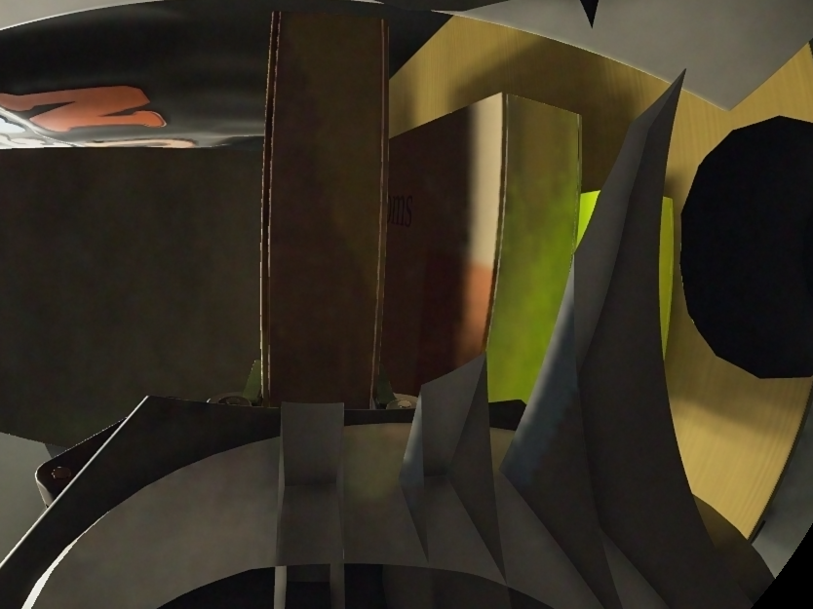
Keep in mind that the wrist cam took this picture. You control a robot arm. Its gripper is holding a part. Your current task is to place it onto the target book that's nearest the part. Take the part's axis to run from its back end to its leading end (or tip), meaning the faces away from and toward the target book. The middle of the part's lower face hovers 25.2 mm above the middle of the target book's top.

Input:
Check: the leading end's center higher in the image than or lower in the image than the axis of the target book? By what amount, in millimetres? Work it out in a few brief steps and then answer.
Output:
Leading end at x=343, y=330, target book at x=391, y=350
Gap along the axis ≈ 25.2 mm
Pushed straight on, it lands at x=385, y=329
Its miss has a component of 21.2 px toward the top of the picture
Scale that way ≈ 1.75 px/mm
Offset = 21.2 / 1.75 = 12.1 mm
Answer: higher, 12.1 mm

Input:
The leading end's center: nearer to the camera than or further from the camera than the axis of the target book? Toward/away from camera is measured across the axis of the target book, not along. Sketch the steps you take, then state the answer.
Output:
Leading end at x=343, y=330, target book at x=391, y=350
Gap along the axis ≈ 25.2 mm
Pushed straight on, it lands at x=385, y=329
Its miss has a component of 5.9 px further from the camera
Scale that way ≈ 0.6 px/mm
Offset = 5.9 / 0.6 = 9.8 mm
Answer: further

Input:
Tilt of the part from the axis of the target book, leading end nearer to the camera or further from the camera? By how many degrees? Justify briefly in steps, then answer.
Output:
If it were straight, the part would be seen about 77° from end-on
It's seen about 81° from end-on
Its back end leans 81 - 77 = 4° further from the camera, so its leading end points nearer to the camera
Answer: nearer, 4 degrees

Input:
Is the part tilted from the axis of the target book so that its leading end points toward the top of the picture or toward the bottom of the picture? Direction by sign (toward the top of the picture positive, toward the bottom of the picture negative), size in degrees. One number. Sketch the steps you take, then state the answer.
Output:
Leading end at x=343, y=330
30 mm back along its center line: x=289, y=330
If it were straight, that would be at x=289, y=329
The difference has a component of 0.3 px toward the bottom of the picture
At about 1.79 px/mm, that's 0.3 / 1.79 = 0.2 mm
Its back end leans asin(0.2 / 30) = 0° that way
Answer: 0

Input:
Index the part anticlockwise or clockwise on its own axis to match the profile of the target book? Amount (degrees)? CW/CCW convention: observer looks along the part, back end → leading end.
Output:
clockwise, 1 degree

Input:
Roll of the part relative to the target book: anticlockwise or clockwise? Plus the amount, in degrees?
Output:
anticlockwise, 1 degree
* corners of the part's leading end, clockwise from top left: x=388, y=18, x=354, y=604, x=322, y=444, x=332, y=121
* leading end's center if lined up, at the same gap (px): x=347, y=351
